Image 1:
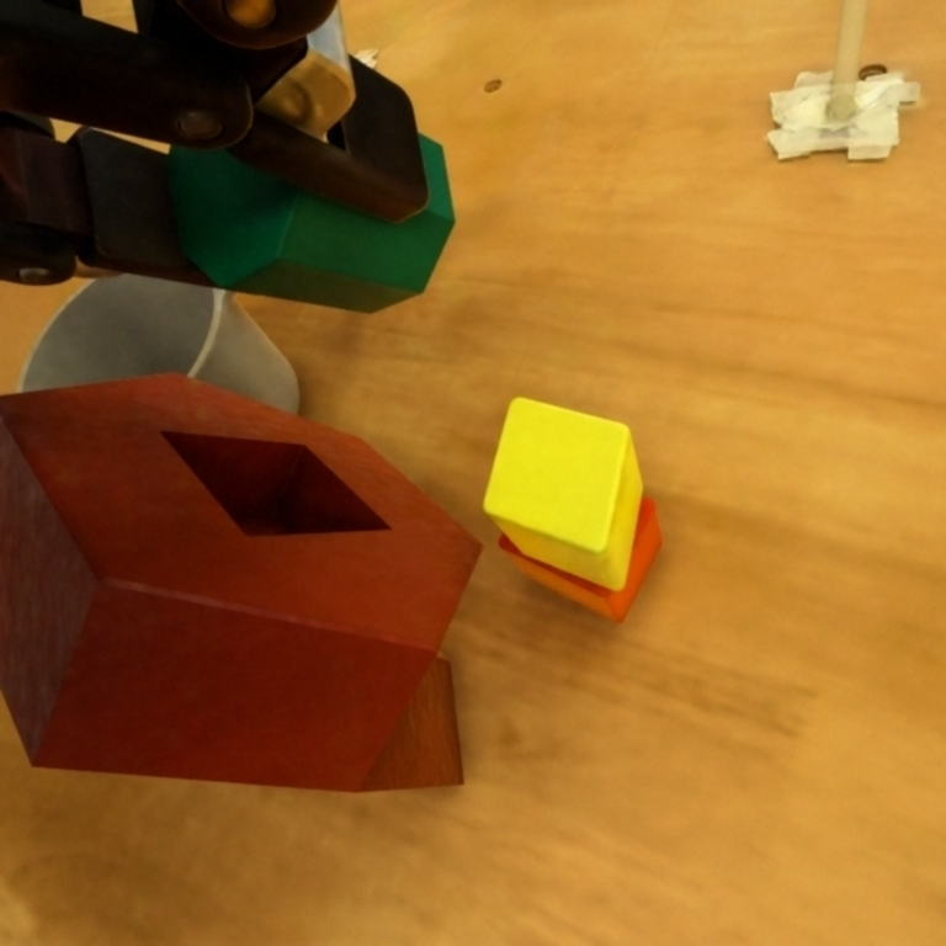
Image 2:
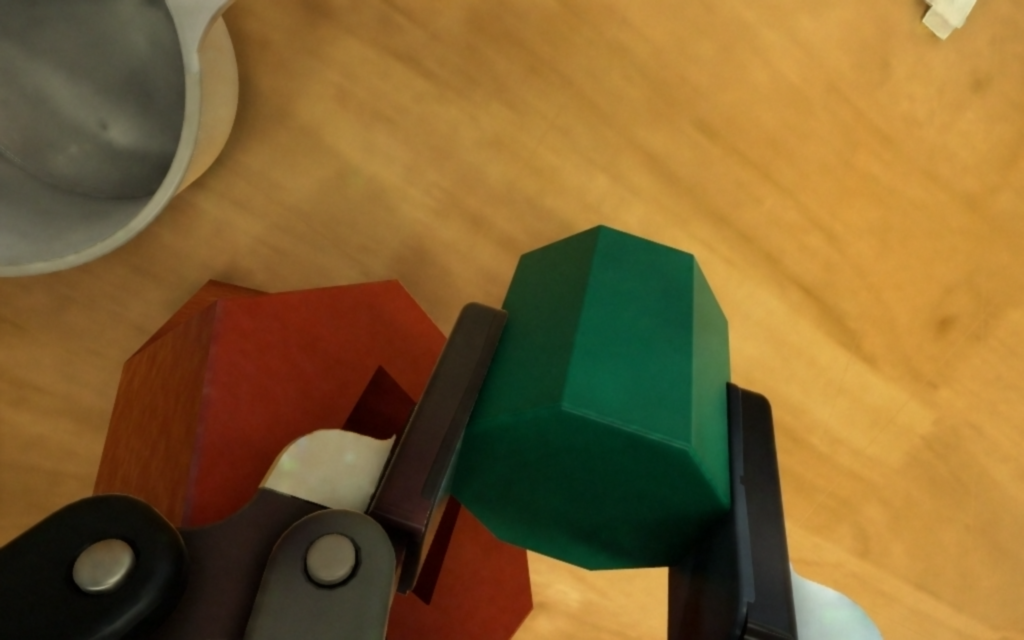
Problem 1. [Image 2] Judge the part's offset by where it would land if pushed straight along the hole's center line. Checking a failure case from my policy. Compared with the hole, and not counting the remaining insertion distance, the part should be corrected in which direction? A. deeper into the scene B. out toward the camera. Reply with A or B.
A
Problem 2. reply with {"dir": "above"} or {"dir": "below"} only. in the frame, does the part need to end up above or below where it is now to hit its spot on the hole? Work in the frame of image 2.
{"dir": "below"}
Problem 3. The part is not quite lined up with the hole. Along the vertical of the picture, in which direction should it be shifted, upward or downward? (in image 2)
Downward
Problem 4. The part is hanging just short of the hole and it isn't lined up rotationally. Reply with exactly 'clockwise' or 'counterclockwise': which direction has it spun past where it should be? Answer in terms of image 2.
counterclockwise
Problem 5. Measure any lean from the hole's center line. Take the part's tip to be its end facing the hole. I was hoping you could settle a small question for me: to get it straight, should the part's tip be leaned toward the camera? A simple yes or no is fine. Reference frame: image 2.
Yes
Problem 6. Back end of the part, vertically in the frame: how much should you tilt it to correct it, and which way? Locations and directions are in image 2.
7°, up
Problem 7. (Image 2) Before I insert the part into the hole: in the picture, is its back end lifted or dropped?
Dropped
